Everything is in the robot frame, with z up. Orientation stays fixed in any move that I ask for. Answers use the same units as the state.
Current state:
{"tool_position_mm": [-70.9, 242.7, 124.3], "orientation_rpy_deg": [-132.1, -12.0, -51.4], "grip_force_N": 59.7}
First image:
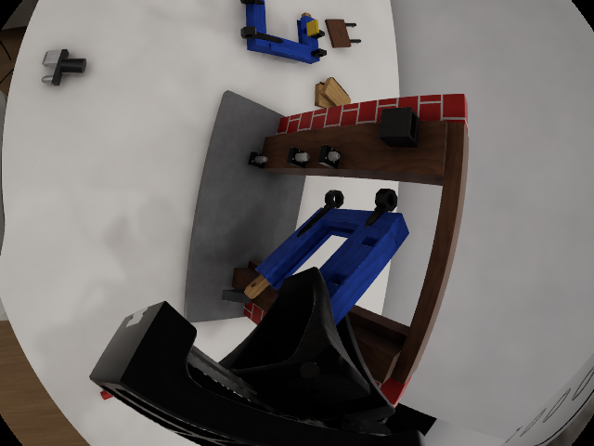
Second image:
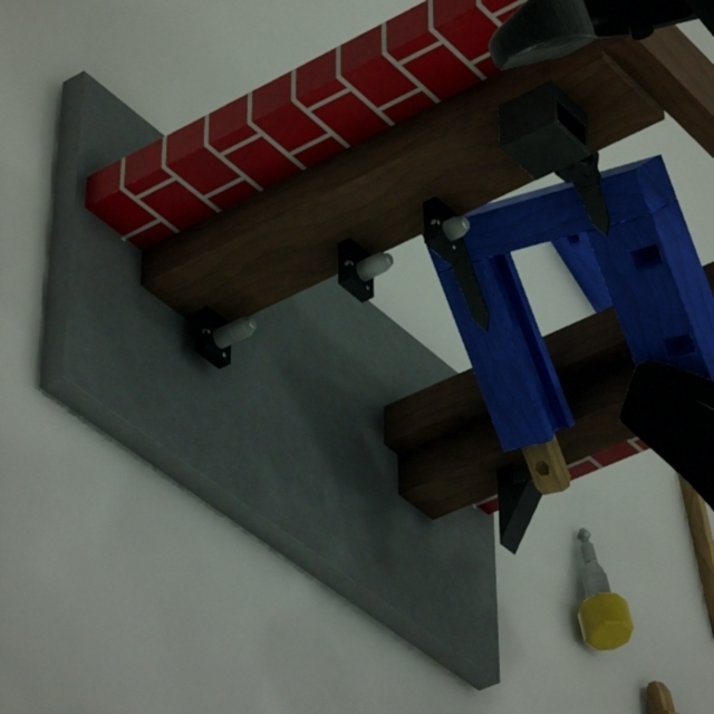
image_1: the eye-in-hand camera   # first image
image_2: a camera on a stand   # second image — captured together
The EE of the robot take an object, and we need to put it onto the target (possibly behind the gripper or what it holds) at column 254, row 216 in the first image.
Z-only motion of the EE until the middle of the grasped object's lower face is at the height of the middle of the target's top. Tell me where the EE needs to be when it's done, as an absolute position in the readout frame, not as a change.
[-70.9, 242.7, 65.2]

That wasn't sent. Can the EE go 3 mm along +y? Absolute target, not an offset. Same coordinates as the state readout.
[-70.9, 245.7, 124.3]
